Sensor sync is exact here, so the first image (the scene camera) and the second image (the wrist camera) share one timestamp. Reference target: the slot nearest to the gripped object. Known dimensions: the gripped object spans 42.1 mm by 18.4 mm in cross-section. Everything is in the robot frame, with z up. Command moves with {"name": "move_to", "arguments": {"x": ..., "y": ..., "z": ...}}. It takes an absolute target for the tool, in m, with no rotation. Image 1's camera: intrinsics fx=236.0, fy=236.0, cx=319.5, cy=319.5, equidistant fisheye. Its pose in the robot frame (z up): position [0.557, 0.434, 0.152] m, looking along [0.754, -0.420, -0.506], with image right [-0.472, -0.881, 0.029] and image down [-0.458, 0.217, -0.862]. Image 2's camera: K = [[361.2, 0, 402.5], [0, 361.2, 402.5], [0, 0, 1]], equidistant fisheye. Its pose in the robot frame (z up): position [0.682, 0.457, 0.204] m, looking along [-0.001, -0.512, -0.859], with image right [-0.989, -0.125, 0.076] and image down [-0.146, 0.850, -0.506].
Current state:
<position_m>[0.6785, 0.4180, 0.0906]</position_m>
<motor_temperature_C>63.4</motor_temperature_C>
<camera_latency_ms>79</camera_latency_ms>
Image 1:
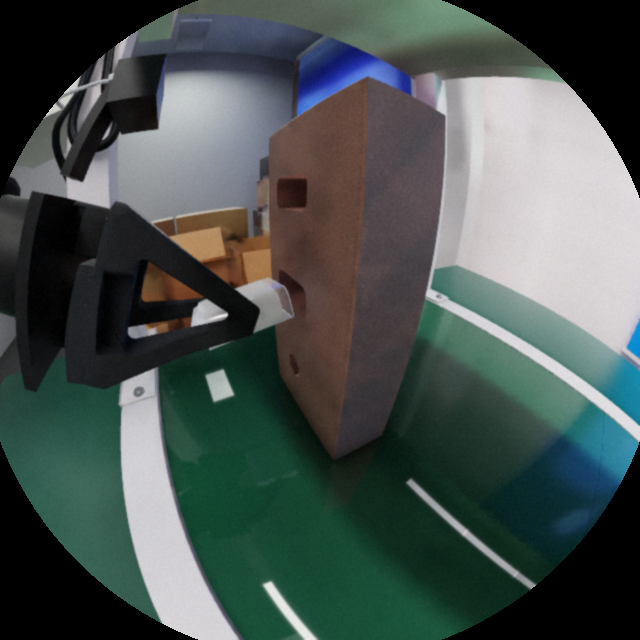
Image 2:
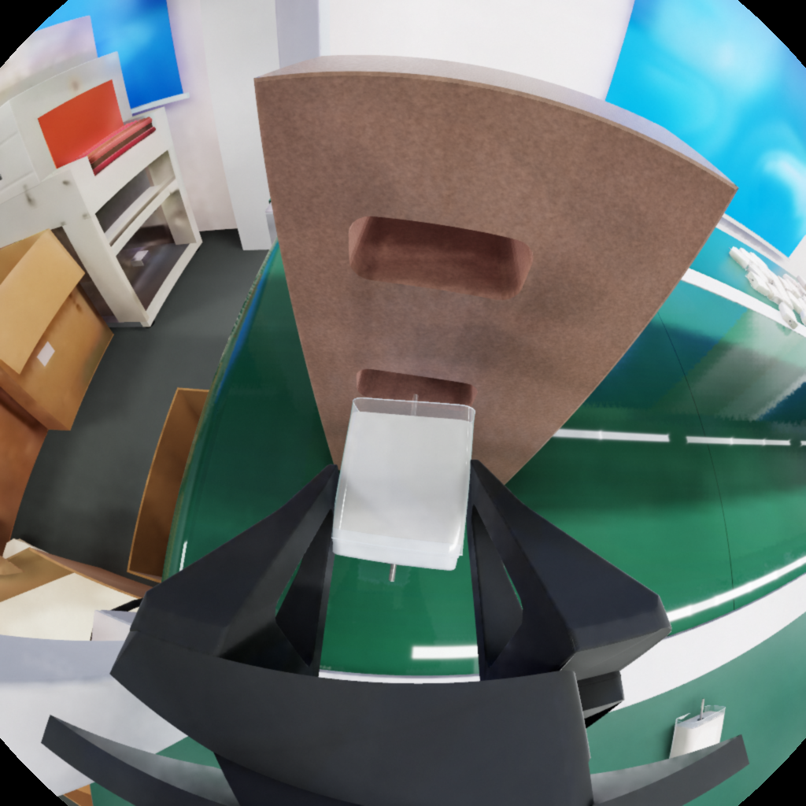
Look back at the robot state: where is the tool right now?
[0.6785, 0.4180, 0.0906]
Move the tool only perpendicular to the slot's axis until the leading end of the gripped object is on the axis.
{"name": "move_to", "arguments": {"x": 0.6787, "y": 0.4180, "z": 0.0906}}
